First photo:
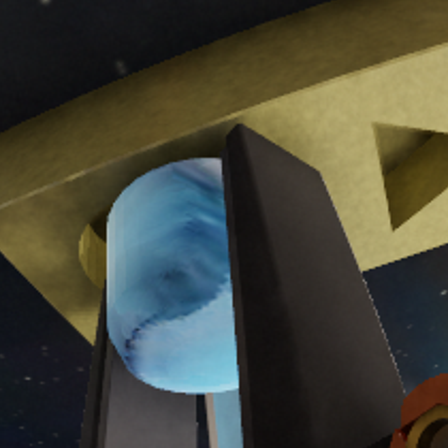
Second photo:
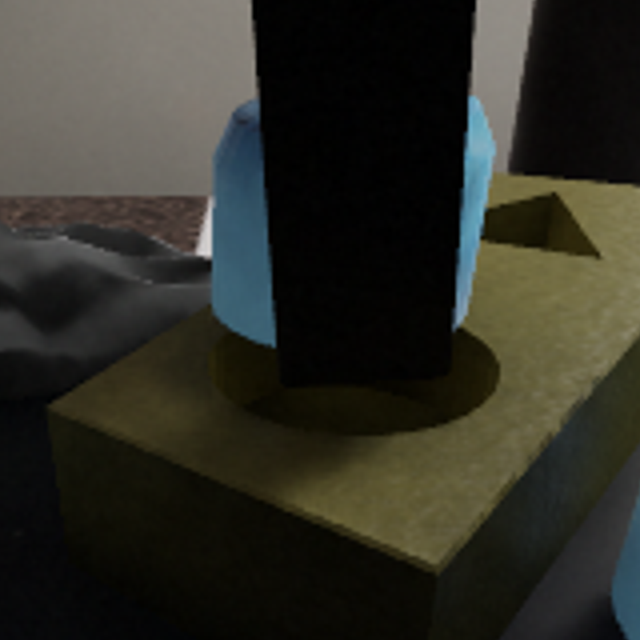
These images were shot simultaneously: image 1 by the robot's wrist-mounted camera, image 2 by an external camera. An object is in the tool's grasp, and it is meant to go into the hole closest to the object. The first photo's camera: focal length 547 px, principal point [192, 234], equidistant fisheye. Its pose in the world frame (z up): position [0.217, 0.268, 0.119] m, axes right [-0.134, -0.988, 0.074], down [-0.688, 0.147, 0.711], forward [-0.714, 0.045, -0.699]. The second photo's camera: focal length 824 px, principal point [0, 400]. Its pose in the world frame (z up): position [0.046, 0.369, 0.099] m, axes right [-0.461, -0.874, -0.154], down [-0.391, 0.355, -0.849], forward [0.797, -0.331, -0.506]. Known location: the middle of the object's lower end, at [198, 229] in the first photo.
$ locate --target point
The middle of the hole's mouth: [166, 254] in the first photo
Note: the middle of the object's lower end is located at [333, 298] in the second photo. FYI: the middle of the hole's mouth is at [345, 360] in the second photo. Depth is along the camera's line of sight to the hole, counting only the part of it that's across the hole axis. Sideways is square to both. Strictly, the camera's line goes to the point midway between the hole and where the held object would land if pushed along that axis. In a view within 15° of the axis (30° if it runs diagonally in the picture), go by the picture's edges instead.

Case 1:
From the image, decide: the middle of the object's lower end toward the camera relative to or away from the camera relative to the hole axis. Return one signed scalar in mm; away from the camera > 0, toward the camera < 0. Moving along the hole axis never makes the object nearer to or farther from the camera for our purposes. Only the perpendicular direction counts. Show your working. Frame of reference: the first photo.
The first photo: leading end at [198, 229], hole at [166, 254]
The second photo: leading end at [333, 298], hole at [345, 360]
Let g be the gap along the axis, d the offset away from the first photo's camera, and s the offset to the right in the first photo
s ≈ 7.5 mm
In the first photo it looks -5.0 mm out along the axis: 0.74 g + 0.67 d - 0.03 s = -5.0
In the second photo it looks 10.1 mm out along the axis: 0.87 g - 0.35 d + 0.34 s = 10.1
Solving: g = 4.0 mm, d = -11.6 mm
So: -11.6

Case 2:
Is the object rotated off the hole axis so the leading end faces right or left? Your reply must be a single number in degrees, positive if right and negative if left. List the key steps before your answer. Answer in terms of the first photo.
Leading end at [198, 229]
30 mm back along its center line: [215, 350]
If it were straight, that would be at [211, 348]
The difference has a component of 3.5 px right
At about 5.62 px/mm, that's 3.5 / 5.62 = 0.6 mm
Its rear end leans asin(0.6 / 30) = 1° that way, so its leading end points left
So: -1

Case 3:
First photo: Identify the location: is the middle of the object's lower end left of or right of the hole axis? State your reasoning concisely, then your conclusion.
Leading end at [198, 229], hole at [166, 254]
Gap along the axis ≈ 4.0 mm
Pushed straight in, it lands at [196, 216]
Its miss has a component of 33.4 px right
Scale that way ≈ 4.43 px/mm
Offset = 33.4 / 4.43 = 7.5 mm
So: Right

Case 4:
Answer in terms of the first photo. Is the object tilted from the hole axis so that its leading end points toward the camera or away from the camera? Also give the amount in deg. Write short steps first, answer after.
Leading end at [198, 229]
30 mm back along its center line: [215, 350]
If it were straight, that would be at [211, 348]
The difference has a component of 1.8 px away from the camera
At about 2.98 px/mm, that's 1.8 / 2.98 = 0.6 mm
Its rear end leans asin(0.6 / 30) = 1° that way, so its leading end points toward the camera
So: 1 degree toward
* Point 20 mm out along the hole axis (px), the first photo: [170, 325]
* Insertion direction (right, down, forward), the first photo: [-0.07, -0.71, 0.70]
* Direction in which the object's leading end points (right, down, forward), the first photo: [-0.10, -0.72, 0.68]
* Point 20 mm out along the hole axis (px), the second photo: [353, 235]
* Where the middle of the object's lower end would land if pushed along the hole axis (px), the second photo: [331, 320]
